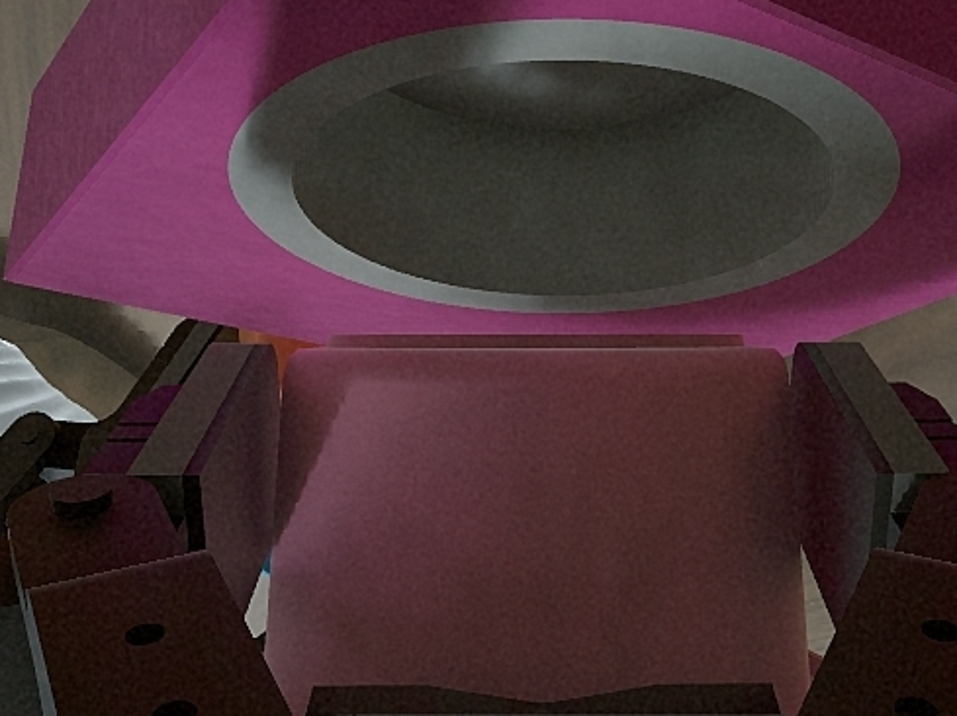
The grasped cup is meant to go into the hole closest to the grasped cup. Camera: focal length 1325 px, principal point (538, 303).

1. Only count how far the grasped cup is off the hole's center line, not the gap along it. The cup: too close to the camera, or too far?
Too far
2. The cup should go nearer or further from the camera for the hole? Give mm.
Nearer, 5.4 mm.
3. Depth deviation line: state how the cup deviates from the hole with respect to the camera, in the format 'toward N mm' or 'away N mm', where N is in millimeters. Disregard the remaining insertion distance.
away 5.4 mm
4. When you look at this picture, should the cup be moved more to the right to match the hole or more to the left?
right
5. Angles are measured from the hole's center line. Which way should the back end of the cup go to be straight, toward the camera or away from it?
Toward the camera, by 19°.
